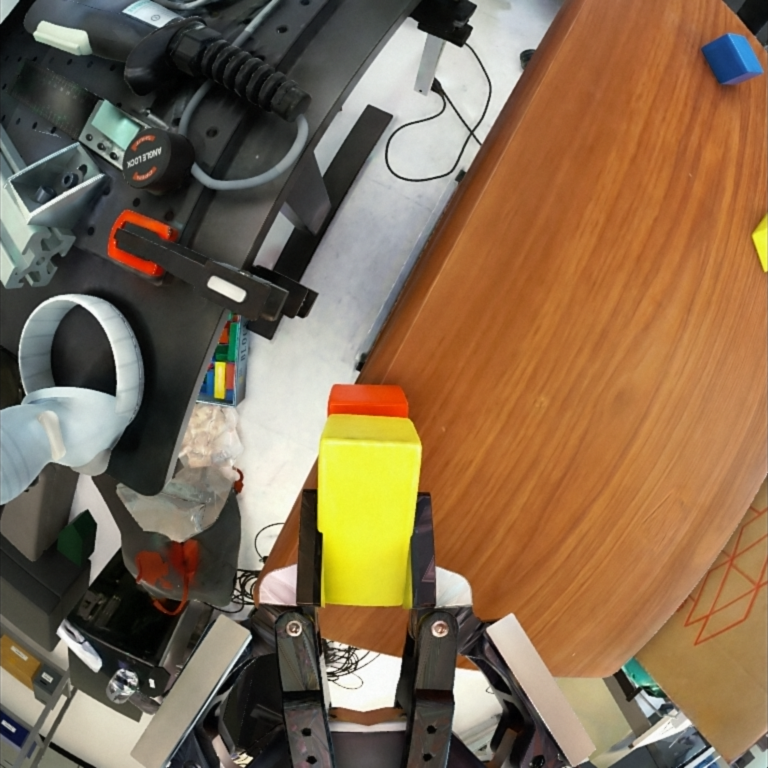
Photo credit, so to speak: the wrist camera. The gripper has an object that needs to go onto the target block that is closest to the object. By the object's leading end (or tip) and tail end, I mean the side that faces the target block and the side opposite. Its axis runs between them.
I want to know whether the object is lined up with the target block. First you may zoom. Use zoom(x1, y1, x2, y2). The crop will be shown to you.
zoom(180, 370, 420, 610)
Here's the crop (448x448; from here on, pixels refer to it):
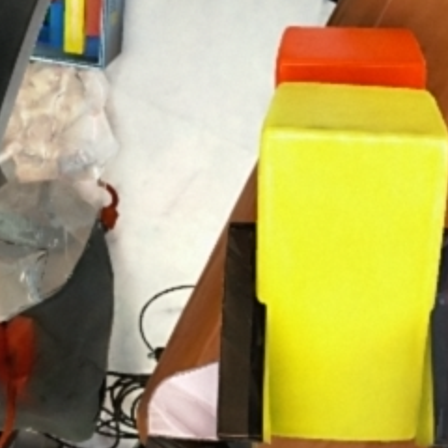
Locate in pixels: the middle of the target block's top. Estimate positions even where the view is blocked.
(346, 202)
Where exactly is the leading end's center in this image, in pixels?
(346, 229)
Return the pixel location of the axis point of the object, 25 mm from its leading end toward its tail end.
(347, 294)
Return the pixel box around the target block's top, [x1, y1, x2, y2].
[272, 59, 428, 319]
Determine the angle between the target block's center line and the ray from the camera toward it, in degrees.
28°
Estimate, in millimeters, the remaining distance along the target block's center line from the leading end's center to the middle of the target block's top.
6.1 mm
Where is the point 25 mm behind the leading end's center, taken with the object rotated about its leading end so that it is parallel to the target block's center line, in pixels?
(349, 302)
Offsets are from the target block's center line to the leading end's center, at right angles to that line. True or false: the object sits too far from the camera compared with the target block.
True
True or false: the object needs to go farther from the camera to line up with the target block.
False
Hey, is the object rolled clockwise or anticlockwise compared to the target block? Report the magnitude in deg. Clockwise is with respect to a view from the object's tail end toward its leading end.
clockwise, 2°
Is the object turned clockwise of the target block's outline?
Yes.
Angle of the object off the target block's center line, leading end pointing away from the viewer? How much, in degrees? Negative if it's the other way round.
4
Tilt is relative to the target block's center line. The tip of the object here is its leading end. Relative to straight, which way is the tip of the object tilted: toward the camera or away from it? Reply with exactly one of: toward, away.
away
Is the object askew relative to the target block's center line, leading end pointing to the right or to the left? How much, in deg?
right, 1°
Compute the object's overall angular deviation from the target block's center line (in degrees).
4°
